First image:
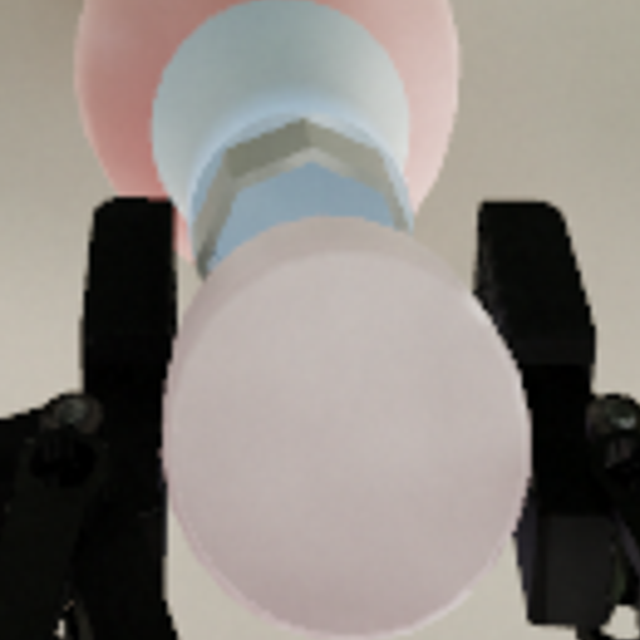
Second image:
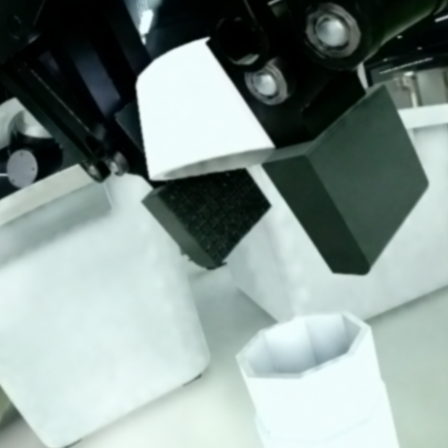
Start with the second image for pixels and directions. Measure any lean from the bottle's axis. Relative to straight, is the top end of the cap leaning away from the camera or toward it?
It leans 6 degrees away from the camera.

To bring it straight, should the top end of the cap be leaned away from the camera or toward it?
Lean it 6 degrees toward the camera.

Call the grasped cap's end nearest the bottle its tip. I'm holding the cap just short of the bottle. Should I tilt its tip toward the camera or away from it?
Away from the camera.

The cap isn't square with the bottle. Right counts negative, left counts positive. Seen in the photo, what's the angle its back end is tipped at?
-6°

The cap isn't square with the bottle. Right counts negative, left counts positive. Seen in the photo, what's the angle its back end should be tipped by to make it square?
6°

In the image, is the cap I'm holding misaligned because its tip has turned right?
No
